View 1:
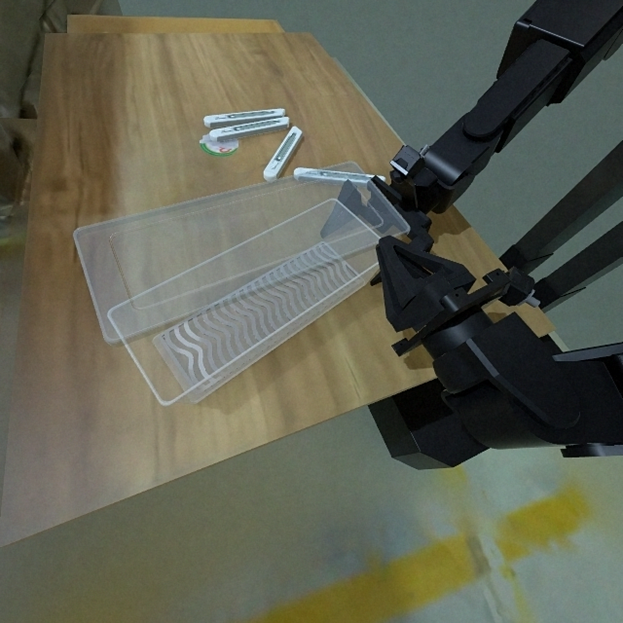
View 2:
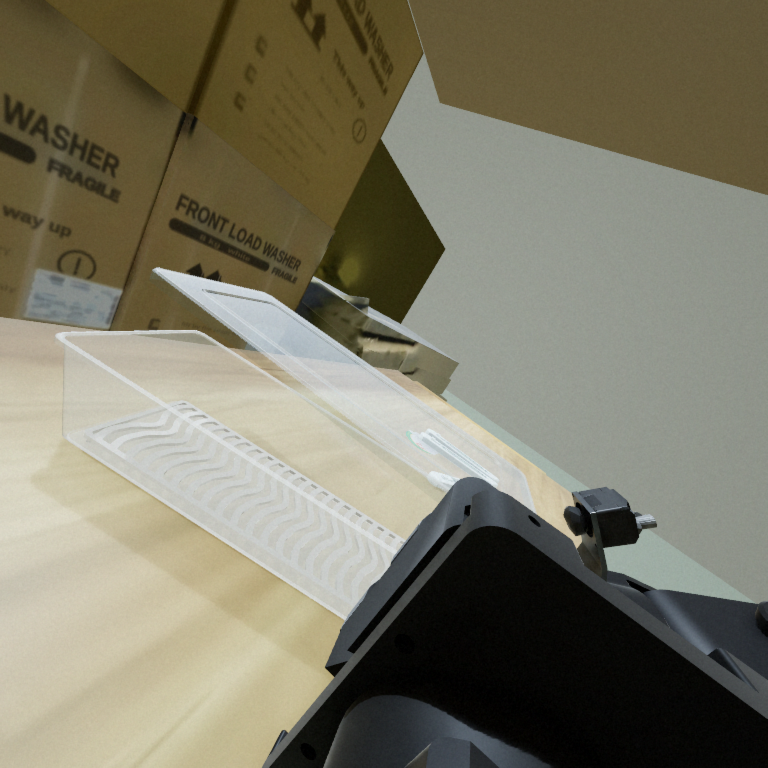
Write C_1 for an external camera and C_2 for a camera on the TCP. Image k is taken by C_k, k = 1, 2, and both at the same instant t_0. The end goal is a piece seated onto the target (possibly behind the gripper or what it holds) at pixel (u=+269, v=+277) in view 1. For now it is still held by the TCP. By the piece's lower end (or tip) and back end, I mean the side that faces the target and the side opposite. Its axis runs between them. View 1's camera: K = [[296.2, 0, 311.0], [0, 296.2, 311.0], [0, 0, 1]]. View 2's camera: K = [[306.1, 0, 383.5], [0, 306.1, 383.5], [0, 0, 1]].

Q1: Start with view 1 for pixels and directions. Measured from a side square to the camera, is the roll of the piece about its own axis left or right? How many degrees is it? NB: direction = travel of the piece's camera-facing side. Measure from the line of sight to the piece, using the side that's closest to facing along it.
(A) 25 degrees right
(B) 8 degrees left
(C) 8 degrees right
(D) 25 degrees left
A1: A
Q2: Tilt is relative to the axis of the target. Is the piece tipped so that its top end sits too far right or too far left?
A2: right
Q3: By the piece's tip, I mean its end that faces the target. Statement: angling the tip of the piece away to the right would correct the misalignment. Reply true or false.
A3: true
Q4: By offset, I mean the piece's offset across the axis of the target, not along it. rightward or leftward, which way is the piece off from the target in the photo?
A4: leftward
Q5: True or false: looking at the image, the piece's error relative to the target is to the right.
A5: False
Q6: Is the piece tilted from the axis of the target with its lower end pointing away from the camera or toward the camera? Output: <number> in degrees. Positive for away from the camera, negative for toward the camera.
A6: +2
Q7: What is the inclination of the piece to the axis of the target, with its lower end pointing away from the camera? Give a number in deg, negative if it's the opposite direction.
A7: +2
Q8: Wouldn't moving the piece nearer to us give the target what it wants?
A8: Yes
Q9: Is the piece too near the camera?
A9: No
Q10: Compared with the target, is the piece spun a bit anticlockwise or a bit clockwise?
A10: clockwise
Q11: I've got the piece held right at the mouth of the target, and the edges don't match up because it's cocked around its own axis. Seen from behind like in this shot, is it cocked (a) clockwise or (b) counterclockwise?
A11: a
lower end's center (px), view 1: x=261, y=235
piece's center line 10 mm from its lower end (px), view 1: x=261, y=228
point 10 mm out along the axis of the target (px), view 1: x=269, y=271
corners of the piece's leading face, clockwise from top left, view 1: x=75, y=236, x=352, y=166, x=409, y=235, x=110, y=350
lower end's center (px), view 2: x=352, y=390
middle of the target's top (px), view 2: x=311, y=437
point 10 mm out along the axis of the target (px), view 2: x=317, y=425
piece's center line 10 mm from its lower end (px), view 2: x=359, y=379
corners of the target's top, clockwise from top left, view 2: x=46, y=330, x=198, y=329, x=473, y=502, x=505, y=623
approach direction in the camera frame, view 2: [-0.51, 0.83, 0.23]
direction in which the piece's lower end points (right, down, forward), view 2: [-0.51, 0.81, 0.28]
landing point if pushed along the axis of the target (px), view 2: x=328, y=432
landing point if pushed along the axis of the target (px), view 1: x=262, y=261
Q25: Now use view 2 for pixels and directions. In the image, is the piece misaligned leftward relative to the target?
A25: No
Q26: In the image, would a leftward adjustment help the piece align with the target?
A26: Yes
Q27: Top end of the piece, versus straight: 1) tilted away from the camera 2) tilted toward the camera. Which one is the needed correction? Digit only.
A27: 1
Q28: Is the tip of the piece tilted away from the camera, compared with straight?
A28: Yes
